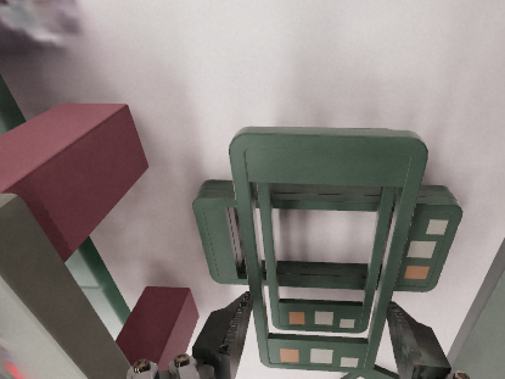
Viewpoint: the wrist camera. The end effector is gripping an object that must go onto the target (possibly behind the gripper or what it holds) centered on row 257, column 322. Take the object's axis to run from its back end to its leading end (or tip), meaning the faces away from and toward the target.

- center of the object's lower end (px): (320, 279)
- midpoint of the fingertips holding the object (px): (319, 296)
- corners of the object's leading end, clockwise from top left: (229, 125), (429, 130), (371, 365), (262, 359)
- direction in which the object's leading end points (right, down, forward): [0.06, -0.64, 0.76]
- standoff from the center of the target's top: 35 mm
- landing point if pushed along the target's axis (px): (321, 239)

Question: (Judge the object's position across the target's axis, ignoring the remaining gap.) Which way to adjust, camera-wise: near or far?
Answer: Far.

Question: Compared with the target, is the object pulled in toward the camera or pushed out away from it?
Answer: Pulled in
